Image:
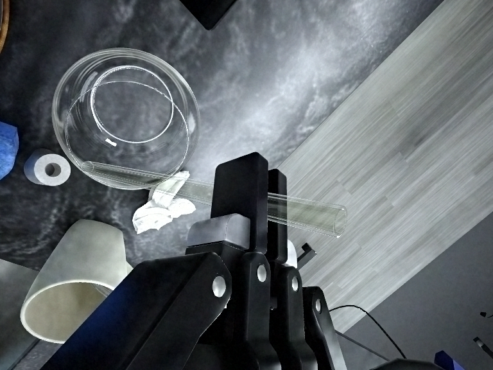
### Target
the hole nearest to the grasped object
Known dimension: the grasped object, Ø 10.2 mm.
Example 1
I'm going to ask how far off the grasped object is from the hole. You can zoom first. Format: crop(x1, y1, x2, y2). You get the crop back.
crop(20, 110, 120, 210)
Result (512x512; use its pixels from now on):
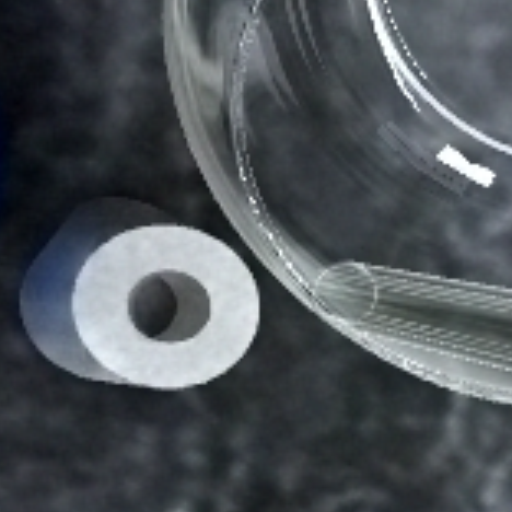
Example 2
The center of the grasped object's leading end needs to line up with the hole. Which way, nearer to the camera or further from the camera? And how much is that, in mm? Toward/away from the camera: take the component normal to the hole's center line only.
0.4 mm nearer
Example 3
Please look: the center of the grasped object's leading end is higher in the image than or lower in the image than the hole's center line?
Higher
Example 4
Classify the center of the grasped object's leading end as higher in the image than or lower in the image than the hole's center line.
Higher
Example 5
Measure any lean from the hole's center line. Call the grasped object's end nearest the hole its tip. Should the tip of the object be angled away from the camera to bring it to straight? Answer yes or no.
no
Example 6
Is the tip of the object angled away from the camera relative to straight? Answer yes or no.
yes
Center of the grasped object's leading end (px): (344, 294)
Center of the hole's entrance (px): (169, 306)
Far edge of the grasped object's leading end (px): (379, 295)
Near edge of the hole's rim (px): (127, 305)
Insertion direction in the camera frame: [-0.78, -0.05, 0.63]
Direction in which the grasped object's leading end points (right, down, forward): [-0.74, -0.12, 0.66]
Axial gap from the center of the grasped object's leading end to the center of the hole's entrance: 74.4 mm
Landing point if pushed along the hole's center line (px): (172, 290)
